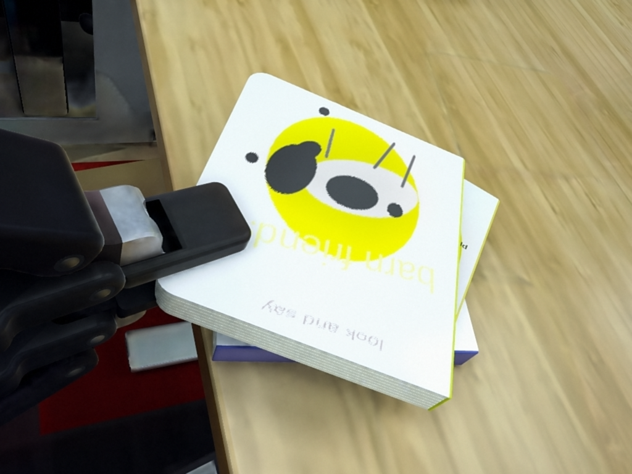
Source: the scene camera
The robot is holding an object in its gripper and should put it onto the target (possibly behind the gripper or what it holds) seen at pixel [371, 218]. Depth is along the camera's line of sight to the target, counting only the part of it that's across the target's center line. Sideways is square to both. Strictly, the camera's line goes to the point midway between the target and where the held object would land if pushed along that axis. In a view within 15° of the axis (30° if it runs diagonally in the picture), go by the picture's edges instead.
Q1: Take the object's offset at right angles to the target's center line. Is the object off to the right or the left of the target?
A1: It's off to the left.
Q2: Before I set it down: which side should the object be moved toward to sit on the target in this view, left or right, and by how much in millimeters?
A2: Right, 12 millimeters
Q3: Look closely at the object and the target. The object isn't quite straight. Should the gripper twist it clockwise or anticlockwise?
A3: clockwise
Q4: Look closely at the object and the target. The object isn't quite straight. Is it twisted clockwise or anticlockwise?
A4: anticlockwise
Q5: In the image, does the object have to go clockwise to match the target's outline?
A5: Yes.
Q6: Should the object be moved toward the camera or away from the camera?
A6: away from the camera
